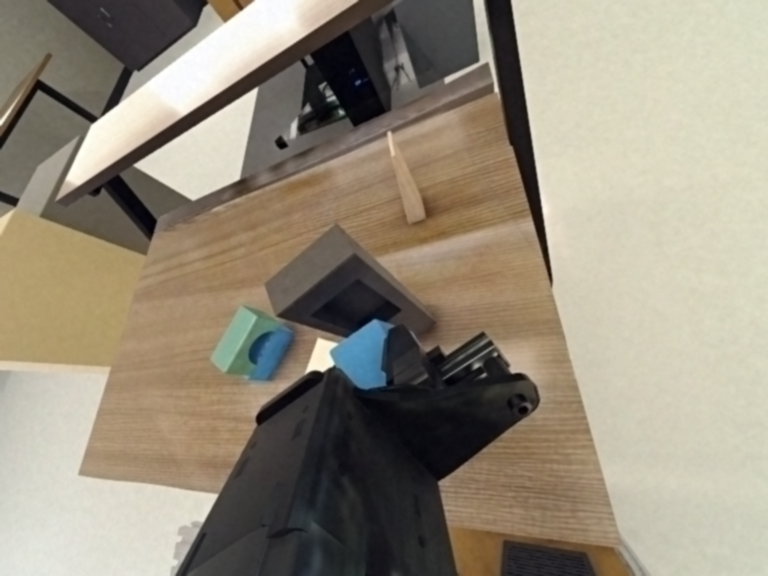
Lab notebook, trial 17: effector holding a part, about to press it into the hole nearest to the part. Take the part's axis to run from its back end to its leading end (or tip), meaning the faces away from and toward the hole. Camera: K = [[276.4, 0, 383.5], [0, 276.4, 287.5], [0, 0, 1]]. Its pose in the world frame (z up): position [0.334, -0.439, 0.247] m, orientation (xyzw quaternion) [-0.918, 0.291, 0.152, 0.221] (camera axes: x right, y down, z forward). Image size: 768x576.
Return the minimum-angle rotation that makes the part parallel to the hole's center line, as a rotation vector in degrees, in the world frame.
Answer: [-6, 0, 2]
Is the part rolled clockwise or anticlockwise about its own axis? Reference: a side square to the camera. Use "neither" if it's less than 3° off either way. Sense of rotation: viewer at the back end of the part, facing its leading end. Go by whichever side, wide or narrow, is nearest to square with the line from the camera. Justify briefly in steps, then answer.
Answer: Across its leading end, its midline runs from (356, 352) to (396, 325)
Square to the camera, that would run from (353, 352) to (398, 326)
So it's rolled about 18° anticlockwise
=> Anticlockwise
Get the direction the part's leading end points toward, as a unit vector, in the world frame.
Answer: [0.04, 0.99, 0.10]
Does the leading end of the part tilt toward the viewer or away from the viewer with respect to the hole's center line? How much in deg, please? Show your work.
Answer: Leading end at (376, 339)
10 mm back along its center line: (384, 354)
If it were straight, that would be at (384, 353)
The difference has a component of 0.6 px away from the viewer
At about 0.56 px/mm, that's 0.6 / 0.56 = 1.1 mm
Its back end leans asin(1.1 / 10) = 6° that way, so its leading end points toward the viewer
=> Toward, 6°
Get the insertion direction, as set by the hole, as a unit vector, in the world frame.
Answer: [0.00, 1.00, 0.00]
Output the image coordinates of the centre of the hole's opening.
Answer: (362, 312)
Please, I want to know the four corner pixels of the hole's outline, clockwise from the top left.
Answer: (309, 316), (357, 278), (402, 310), (366, 336)
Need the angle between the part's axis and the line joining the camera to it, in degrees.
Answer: 75°
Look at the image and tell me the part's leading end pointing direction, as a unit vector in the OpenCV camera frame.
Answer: [-0.48, -0.78, 0.40]
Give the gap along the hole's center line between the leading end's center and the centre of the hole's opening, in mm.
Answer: 19.4 mm
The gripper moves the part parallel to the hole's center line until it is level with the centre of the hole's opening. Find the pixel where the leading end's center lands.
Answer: (362, 313)
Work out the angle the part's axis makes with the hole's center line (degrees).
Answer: 6°
